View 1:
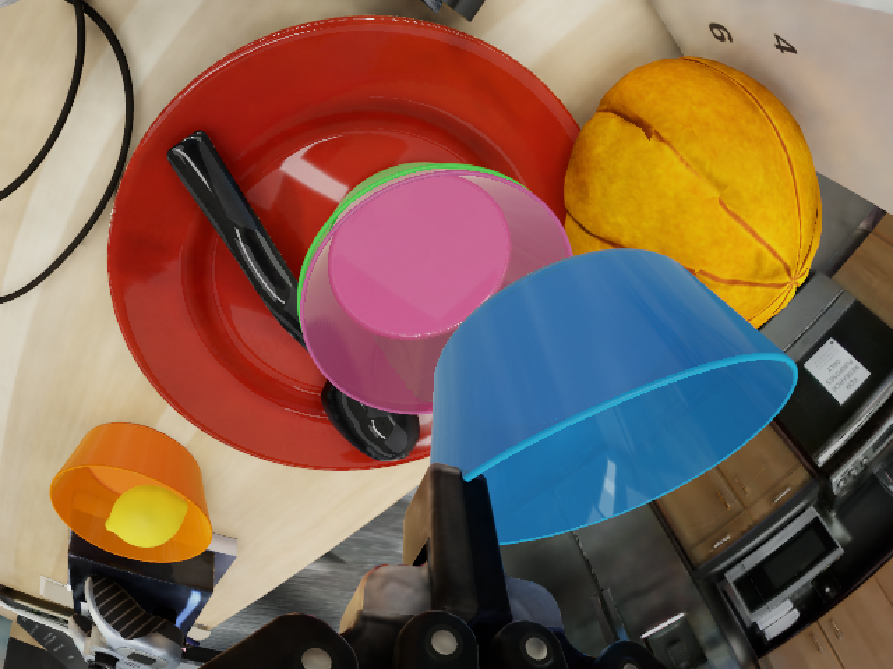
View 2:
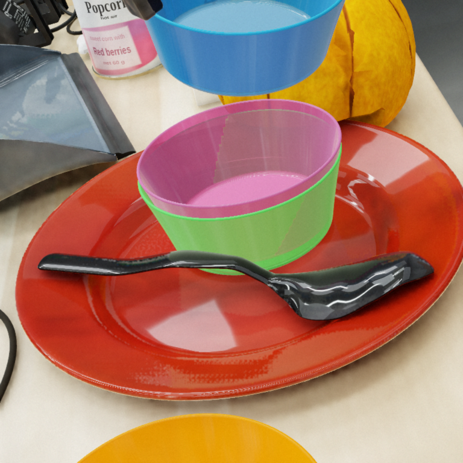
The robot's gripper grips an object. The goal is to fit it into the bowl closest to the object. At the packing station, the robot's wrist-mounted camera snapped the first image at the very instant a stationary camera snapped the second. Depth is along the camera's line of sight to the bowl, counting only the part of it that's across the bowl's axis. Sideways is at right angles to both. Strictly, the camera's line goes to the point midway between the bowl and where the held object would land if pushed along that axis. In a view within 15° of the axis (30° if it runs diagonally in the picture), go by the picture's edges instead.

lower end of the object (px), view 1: [570, 350]
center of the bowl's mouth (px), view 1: [446, 310]
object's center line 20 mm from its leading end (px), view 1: [591, 399]
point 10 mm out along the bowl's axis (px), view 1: [453, 324]
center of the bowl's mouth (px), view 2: [238, 149]
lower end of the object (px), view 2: [242, 47]
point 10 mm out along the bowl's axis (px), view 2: [234, 134]
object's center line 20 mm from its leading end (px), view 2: [241, 17]
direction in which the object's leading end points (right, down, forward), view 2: [0.03, 0.70, 0.71]
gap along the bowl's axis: 47.4 mm
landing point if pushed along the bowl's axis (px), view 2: [258, 120]
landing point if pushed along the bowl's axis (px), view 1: [519, 282]
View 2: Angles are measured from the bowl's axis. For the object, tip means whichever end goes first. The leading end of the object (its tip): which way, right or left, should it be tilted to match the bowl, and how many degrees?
Right, 8.7°
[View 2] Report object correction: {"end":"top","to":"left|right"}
{"end":"top","to":"left"}
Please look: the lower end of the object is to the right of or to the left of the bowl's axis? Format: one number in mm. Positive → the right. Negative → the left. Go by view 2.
15.1
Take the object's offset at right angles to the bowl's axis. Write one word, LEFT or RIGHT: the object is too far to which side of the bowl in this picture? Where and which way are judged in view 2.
RIGHT
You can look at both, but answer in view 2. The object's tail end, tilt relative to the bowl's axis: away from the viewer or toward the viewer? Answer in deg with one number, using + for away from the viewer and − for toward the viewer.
-11.5
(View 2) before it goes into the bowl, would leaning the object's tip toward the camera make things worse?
no
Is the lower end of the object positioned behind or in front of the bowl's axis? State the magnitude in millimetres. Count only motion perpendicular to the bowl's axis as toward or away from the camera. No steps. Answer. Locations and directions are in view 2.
behind, 29.1 mm
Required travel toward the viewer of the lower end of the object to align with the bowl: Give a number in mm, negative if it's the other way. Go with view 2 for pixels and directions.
29.1
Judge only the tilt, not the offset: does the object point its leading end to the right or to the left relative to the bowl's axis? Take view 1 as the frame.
right
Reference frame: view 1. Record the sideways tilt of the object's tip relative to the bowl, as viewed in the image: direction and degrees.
Right, 8.7°
